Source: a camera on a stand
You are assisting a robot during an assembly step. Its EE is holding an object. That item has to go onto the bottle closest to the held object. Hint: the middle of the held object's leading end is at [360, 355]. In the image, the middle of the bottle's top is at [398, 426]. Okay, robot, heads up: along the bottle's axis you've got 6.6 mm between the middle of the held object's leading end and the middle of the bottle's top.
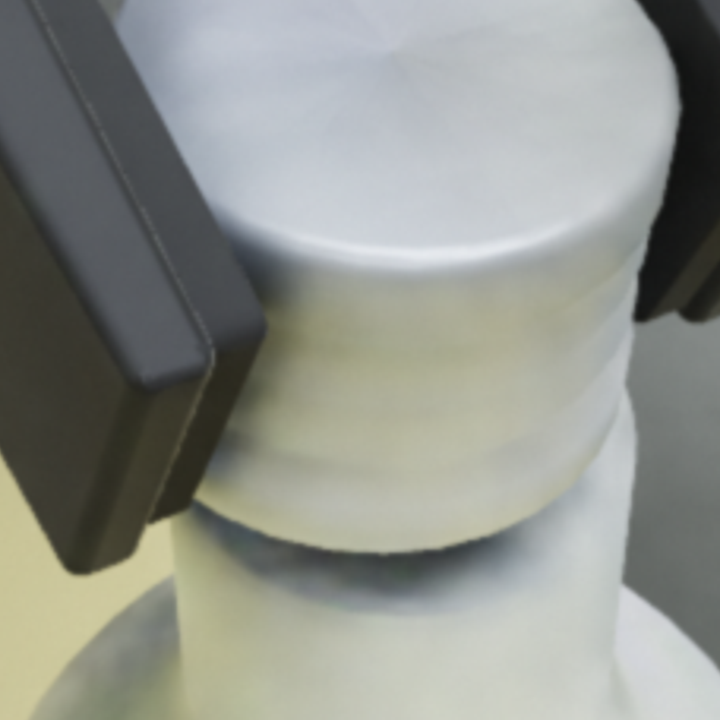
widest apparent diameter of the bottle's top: 472 px
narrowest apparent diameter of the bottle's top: 365 px
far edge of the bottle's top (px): [397, 254]
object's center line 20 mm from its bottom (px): [387, 87]
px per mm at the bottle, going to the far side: 13.6
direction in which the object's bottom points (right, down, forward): [-0.03, 0.74, 0.67]
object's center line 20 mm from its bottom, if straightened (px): [359, 90]
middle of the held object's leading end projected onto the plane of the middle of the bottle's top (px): [360, 432]
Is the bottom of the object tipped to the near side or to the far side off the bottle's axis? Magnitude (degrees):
near side, 1°
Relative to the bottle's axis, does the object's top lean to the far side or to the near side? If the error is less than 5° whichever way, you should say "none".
none
